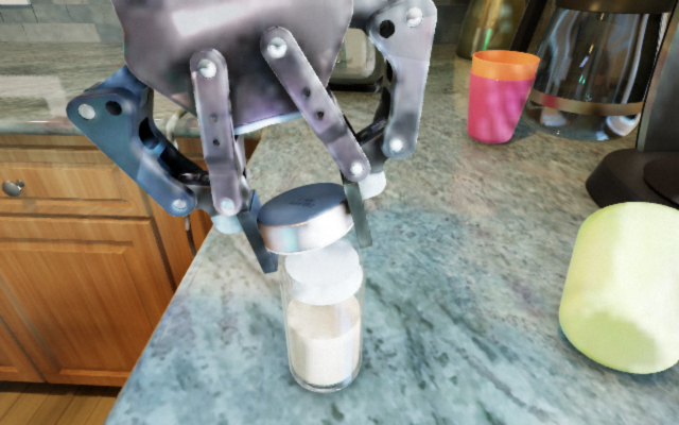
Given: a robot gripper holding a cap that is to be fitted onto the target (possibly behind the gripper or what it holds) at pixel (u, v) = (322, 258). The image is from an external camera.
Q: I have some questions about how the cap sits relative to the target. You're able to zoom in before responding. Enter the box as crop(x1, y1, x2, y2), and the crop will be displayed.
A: crop(240, 160, 430, 350)
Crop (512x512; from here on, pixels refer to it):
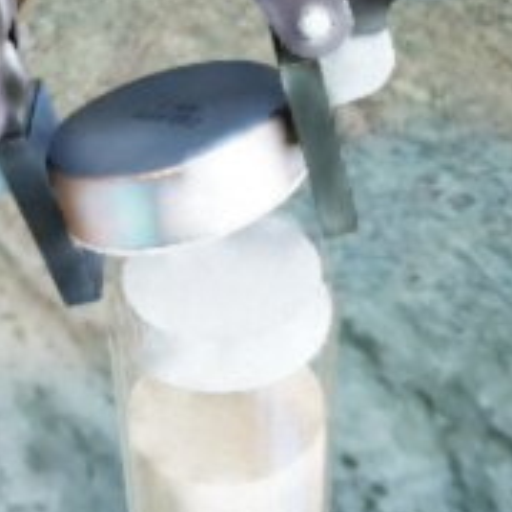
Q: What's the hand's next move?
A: Swing the cap's upper end 12.7° to the right and 8.5° nearer to the camera, pivoting on its lower end. Move the cap 6 mm to the right and 6 mm nearer to the camera. Then push it straight on.
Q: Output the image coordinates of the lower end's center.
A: x=187, y=184
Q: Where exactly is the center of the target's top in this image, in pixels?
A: x=222, y=265
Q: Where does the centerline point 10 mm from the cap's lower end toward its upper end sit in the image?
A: x=172, y=135
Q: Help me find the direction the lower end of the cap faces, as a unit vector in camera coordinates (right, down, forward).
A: [0.23, 0.87, 0.43]
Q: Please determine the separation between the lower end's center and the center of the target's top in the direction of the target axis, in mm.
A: 14
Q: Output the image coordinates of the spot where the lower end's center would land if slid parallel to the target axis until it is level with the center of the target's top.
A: x=191, y=246
